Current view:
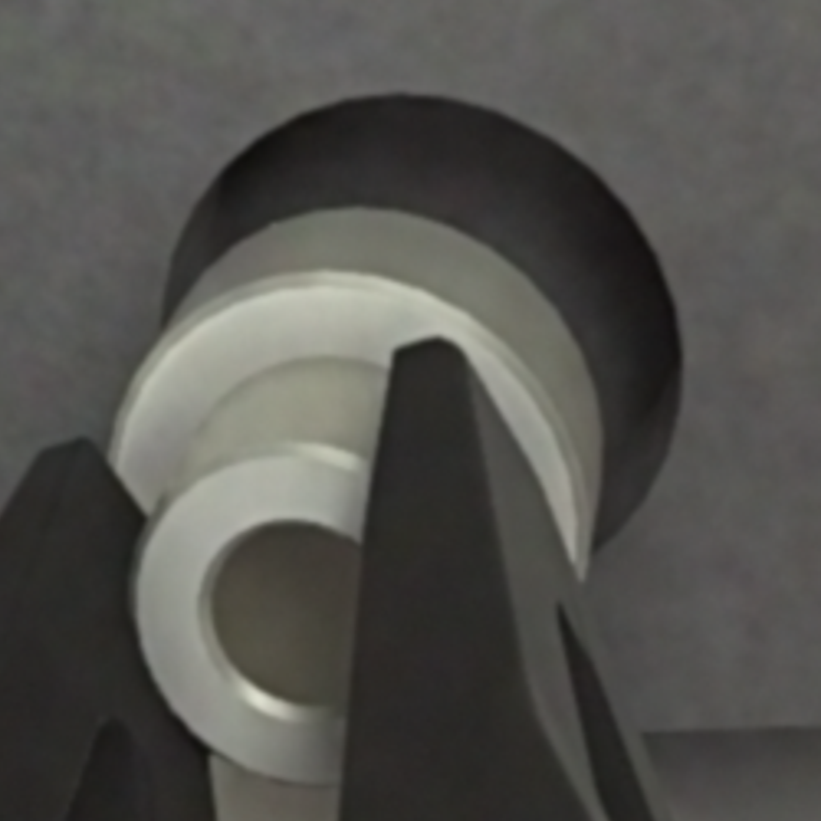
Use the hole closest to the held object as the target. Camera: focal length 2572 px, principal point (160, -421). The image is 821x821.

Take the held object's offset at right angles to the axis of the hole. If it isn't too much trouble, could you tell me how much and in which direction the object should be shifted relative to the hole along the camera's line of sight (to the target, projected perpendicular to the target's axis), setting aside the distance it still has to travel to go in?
5.3 mm toward the camera
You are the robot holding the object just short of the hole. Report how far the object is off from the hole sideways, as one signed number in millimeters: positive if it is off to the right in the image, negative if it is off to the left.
-0.8 mm
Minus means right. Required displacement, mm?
-0.8 mm
